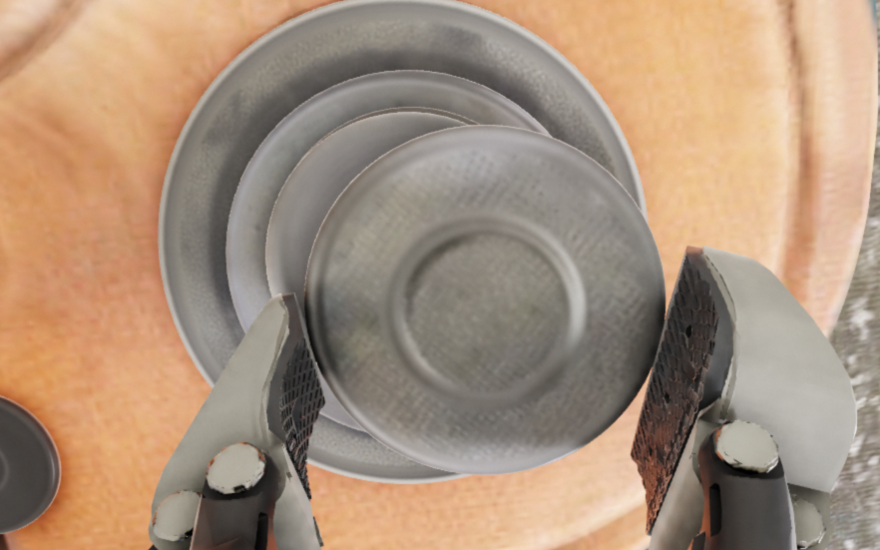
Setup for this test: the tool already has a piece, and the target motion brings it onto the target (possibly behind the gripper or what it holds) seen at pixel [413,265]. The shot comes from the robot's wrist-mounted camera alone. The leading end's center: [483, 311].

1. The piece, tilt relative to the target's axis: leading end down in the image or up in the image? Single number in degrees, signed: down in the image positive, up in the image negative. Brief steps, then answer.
Leading end at [483, 311]
10 mm back along its center line: [483, 325]
If it were straight, that would be at [486, 321]
The difference has a component of 3.2 px down in the image
At about 4.96 px/mm, that's 3.2 / 4.96 = 0.6 mm
Its back end leans asin(0.6 / 10) = 3° that way, so its leading end points up in the image
Final answer: -3
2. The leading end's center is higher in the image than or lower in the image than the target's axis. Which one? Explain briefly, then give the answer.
Leading end at [483, 311], target at [413, 265]
Gap along the axis ≈ 30.7 mm
Pushed straight on, it lands at [475, 287]
Its miss has a component of 22.6 px down in the image
Scale that way ≈ 3.83 px/mm
Offset = 22.6 / 3.83 = 5.9 mm
Final answer: Lower
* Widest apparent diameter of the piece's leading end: 356 px
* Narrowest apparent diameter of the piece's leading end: 342 px
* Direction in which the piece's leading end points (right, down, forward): [0.03, -0.28, 0.96]
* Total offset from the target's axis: 17.2 mm
